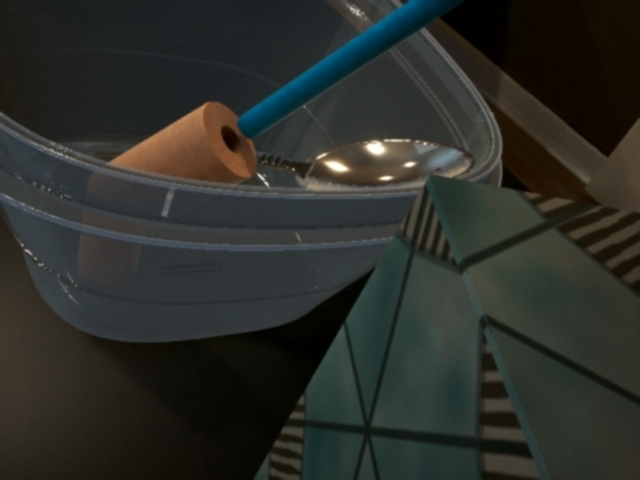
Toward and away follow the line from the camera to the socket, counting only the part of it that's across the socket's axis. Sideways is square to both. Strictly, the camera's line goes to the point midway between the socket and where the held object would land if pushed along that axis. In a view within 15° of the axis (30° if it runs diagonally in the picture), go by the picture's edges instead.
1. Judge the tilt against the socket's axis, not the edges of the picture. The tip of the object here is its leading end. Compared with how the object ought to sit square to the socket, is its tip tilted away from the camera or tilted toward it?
Away from the camera

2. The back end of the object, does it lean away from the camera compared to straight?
No

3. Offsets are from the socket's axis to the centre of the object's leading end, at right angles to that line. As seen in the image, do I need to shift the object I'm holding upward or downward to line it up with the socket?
downward

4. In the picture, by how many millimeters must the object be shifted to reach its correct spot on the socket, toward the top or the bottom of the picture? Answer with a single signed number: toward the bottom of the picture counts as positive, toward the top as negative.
+0.7 mm

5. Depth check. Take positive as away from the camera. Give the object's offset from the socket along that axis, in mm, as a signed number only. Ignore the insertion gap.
+5.7

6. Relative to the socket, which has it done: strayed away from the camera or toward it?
away

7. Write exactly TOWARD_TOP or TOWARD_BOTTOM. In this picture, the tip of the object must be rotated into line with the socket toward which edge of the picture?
TOWARD_TOP
